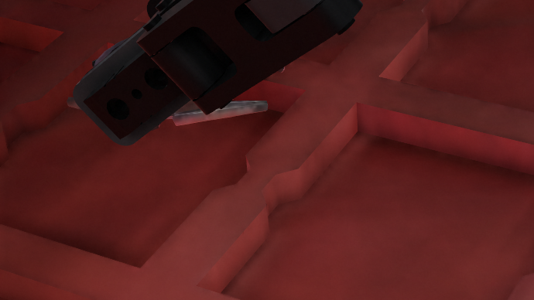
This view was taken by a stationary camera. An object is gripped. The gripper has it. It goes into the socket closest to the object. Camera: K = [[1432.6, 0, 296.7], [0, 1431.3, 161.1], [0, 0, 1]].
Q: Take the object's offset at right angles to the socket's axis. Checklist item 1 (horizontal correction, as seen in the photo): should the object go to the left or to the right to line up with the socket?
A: Left
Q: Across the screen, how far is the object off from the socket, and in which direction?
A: 18.1 mm to the right
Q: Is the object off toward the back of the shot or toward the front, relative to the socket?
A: Toward the back
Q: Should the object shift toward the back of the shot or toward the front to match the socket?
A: Toward the front
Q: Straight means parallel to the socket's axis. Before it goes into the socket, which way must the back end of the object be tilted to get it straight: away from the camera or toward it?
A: The back end must be tilted 4° toward the camera.
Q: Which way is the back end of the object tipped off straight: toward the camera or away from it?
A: The back end is tipped away from the camera.
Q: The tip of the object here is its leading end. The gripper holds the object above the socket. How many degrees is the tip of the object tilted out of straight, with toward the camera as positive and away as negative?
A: +4°
